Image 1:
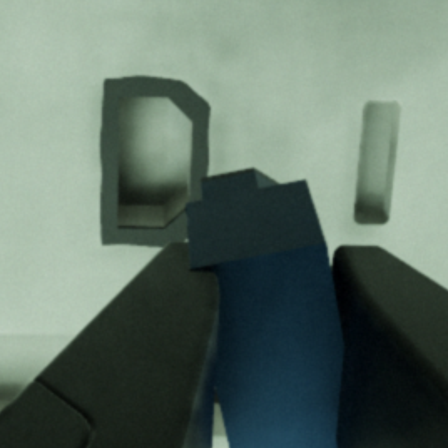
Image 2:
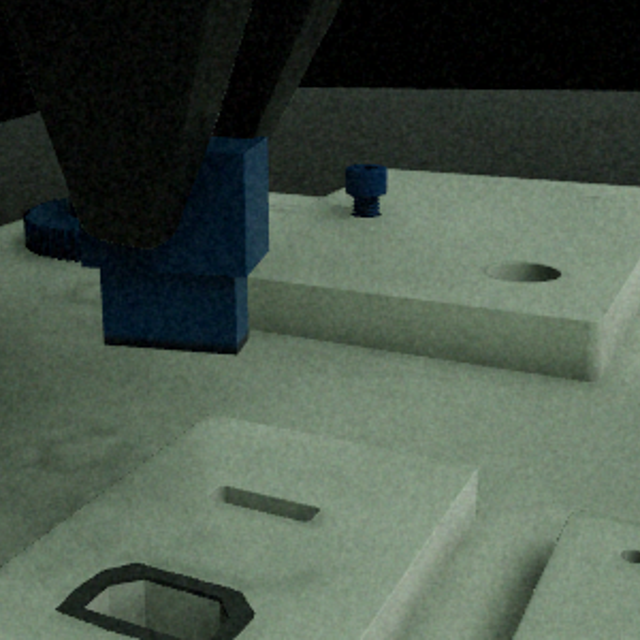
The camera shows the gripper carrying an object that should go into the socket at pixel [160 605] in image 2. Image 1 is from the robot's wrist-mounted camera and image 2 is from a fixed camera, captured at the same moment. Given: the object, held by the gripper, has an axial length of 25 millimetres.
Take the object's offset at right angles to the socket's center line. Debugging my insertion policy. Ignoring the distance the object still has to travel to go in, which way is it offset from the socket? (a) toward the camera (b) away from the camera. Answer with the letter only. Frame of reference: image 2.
b
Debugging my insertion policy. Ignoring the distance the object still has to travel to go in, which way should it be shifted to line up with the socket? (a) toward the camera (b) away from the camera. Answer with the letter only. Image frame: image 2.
a
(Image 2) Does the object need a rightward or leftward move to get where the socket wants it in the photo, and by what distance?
Leftward, 3.8 mm
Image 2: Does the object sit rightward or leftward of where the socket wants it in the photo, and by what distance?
Rightward, 3.8 mm
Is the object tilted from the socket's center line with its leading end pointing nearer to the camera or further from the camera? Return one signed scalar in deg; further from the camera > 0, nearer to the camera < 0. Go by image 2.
1
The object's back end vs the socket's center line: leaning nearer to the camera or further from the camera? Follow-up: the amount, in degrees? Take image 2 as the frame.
nearer, 1 degree
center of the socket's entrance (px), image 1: [154, 164]
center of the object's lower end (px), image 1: [257, 245]
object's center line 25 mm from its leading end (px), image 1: [278, 362]
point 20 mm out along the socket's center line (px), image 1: [157, 221]
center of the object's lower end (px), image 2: [180, 337]
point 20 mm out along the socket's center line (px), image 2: [154, 457]
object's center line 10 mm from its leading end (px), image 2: [177, 262]
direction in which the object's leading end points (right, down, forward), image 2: [0.02, 0.97, 0.24]
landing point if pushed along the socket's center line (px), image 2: [188, 560]
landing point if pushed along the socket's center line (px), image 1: [234, 150]
